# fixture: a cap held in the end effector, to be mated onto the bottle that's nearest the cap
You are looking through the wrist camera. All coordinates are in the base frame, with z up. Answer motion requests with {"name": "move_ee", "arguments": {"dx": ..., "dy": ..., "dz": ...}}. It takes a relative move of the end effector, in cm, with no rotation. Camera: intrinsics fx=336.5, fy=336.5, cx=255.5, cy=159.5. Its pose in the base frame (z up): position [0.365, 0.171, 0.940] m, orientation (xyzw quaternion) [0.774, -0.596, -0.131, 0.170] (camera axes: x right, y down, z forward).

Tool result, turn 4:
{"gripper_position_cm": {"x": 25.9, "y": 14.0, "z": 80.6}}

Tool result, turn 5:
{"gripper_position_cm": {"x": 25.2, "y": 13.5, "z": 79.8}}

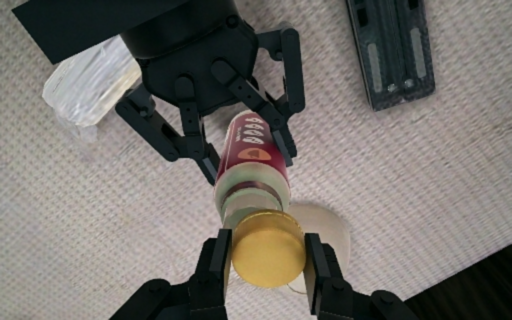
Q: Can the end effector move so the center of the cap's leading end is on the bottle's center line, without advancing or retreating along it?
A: {"name": "move_ee", "arguments": {"dx": -0.3, "dy": 0.9, "dz": 0.0}}
